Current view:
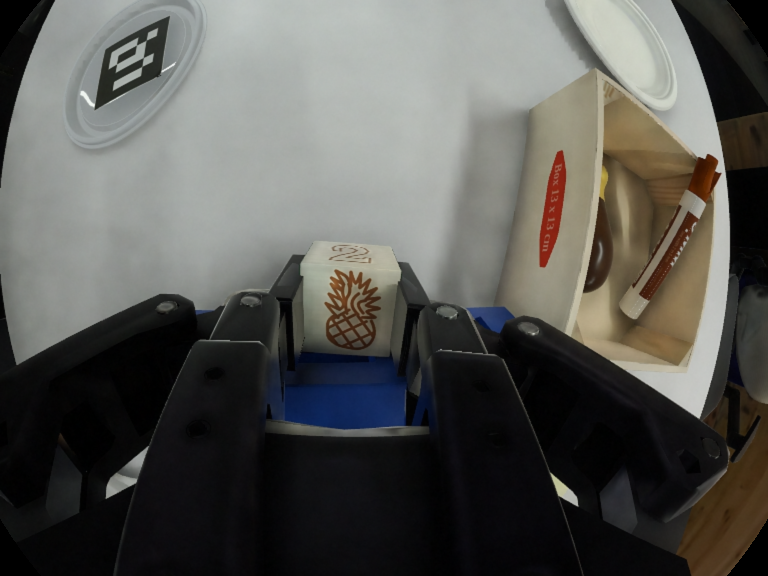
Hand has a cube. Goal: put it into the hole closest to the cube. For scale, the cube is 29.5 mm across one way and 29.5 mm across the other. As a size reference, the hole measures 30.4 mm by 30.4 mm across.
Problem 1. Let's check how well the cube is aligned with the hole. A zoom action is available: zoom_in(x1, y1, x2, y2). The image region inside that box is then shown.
zoom_in(240, 170, 470, 400)
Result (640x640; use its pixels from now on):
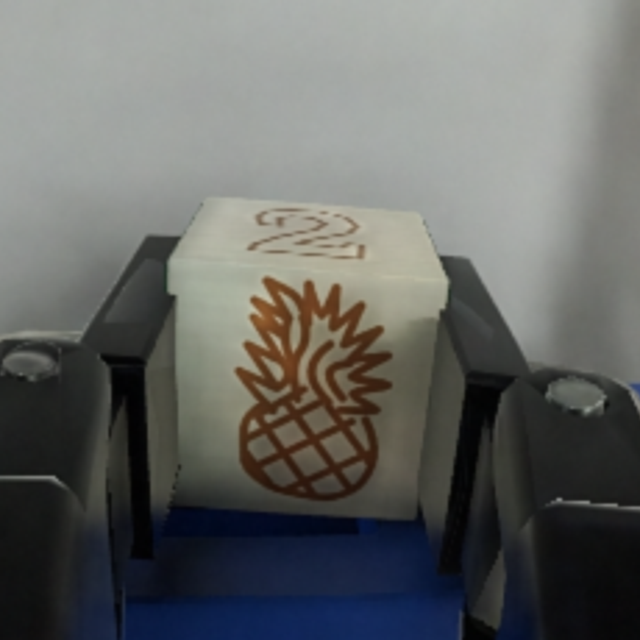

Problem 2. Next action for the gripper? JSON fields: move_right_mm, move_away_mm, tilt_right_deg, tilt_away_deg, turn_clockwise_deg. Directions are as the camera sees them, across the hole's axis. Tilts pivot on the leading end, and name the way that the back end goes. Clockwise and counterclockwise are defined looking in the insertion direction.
{"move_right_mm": -5.9, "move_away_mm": -0.4, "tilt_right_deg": -4, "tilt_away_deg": -2, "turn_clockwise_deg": -3}

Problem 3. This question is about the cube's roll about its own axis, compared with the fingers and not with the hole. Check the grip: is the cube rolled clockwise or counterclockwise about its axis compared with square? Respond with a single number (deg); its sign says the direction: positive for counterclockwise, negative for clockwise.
-0.8
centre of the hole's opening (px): (250, 466)
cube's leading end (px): (295, 452)
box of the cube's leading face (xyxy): [164, 394, 419, 523]
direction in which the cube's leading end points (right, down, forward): [-0.11, 0.93, 0.36]
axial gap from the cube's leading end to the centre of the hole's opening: 1.7 mm
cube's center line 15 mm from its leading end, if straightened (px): (294, 347)
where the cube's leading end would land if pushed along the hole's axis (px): (295, 463)
